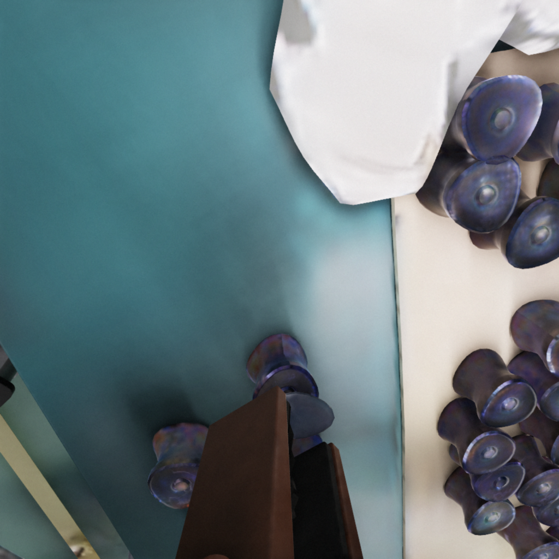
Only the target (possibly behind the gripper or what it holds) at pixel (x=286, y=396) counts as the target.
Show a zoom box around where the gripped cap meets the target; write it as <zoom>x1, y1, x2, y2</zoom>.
<zoom>210, 320, 350, 460</zoom>
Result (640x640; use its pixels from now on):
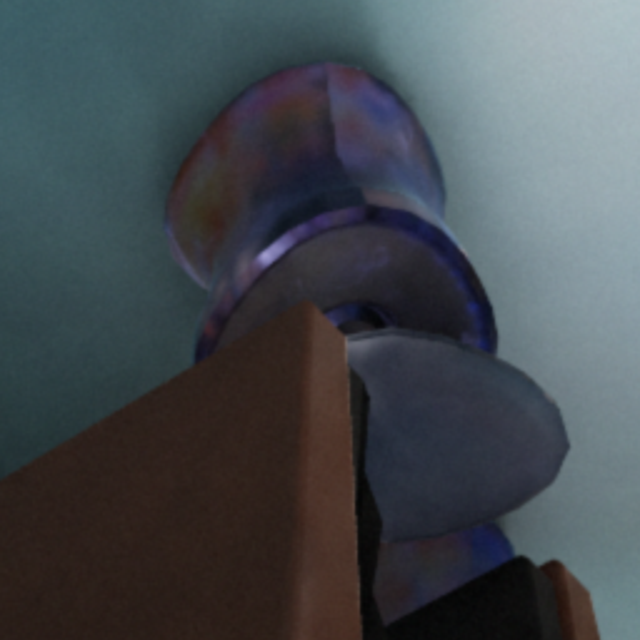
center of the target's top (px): (350, 347)
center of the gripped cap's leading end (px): (415, 432)
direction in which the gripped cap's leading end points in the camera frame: [0.03, -0.49, 0.87]
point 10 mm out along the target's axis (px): (376, 441)
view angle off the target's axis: 41°
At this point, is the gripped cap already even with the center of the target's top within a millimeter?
no
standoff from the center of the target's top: 9.8 mm
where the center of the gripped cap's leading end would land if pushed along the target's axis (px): (388, 341)
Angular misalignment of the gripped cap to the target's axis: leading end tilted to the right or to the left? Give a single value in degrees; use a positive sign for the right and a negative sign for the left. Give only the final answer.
12
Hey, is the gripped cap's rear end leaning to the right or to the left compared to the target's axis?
left
